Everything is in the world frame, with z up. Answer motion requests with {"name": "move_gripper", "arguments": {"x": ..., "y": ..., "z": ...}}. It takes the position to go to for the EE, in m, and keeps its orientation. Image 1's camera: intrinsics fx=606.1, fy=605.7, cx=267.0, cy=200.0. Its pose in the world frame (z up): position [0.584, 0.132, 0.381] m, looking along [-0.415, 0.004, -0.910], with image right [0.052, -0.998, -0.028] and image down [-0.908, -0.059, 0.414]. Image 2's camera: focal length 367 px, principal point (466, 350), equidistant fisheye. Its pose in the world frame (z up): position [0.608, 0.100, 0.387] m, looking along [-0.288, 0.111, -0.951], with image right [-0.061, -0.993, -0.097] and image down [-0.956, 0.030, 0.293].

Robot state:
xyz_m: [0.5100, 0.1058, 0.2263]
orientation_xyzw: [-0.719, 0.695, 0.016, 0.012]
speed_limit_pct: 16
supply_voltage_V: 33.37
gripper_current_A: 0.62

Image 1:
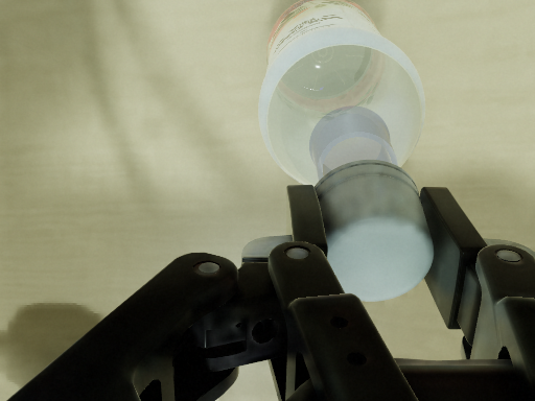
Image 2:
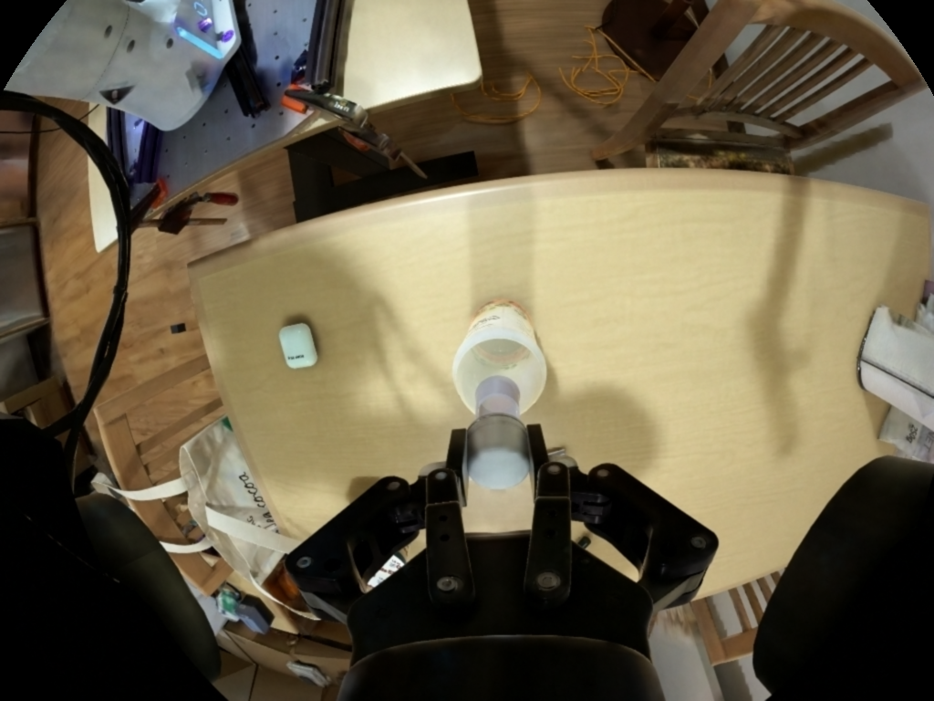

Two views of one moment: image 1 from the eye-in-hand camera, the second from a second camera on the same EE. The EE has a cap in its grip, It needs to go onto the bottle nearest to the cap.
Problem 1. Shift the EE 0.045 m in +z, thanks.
{"name": "move_gripper", "arguments": {"x": 0.5100, "y": 0.1058, "z": 0.2713}}
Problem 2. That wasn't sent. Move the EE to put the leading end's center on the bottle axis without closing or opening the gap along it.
{"name": "move_gripper", "arguments": {"x": 0.5133, "y": 0.1054, "z": 0.2263}}
